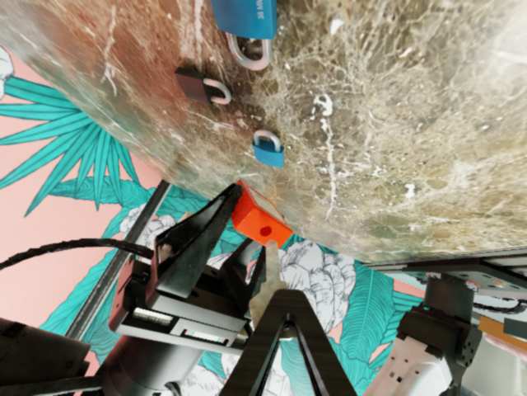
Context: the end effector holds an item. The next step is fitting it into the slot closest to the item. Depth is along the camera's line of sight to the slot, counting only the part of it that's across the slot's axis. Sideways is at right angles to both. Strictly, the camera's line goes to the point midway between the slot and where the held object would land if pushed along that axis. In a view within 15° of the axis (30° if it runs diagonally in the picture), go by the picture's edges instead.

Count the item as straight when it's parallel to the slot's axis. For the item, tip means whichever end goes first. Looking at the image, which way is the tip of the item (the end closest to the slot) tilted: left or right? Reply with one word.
right
